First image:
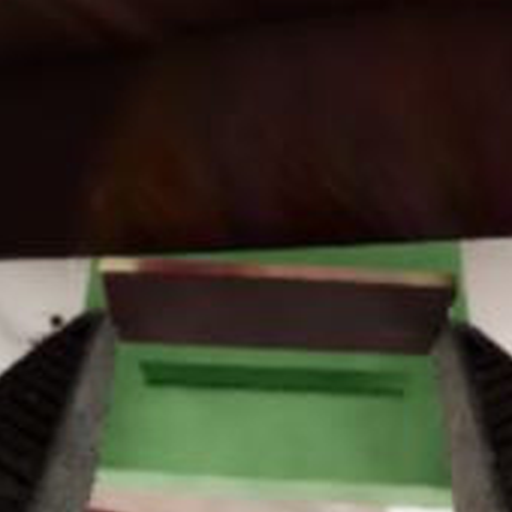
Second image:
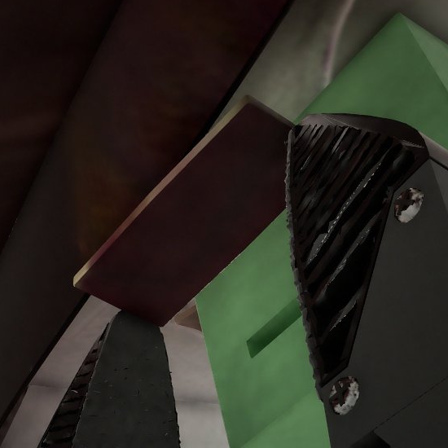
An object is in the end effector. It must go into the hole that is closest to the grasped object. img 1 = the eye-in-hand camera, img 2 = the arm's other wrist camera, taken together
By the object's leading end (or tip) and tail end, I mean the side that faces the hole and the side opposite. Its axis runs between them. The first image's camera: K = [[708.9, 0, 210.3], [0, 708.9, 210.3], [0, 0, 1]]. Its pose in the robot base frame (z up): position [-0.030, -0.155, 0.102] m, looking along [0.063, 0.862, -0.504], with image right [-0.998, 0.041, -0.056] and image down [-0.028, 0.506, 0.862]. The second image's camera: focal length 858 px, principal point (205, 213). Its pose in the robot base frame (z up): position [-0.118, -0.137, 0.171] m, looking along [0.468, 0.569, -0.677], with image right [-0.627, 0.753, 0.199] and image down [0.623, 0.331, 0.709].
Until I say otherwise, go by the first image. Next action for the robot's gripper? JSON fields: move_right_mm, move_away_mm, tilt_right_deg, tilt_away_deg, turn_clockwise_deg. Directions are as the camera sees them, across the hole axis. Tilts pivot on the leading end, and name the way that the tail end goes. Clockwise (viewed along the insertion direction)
{"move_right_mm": 0.1, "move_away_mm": 2.3, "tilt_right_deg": -1, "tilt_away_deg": -10, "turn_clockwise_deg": -1}
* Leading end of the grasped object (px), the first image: (270, 345)
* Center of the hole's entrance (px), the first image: (271, 378)
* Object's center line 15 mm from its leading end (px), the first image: (272, 301)
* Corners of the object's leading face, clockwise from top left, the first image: (121, 332), (426, 347), (427, 359), (119, 342)
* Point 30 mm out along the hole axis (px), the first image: (270, 330)
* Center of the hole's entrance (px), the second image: (332, 276)
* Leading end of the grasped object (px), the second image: (243, 249)
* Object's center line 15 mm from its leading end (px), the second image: (186, 217)
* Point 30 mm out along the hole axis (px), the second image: (234, 238)
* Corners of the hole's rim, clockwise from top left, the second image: (246, 341), (426, 180), (436, 198), (251, 359)
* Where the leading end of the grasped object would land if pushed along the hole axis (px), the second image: (335, 283)
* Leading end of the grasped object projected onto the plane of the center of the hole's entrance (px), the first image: (271, 388)
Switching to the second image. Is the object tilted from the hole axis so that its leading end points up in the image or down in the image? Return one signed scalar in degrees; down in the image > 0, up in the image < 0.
7
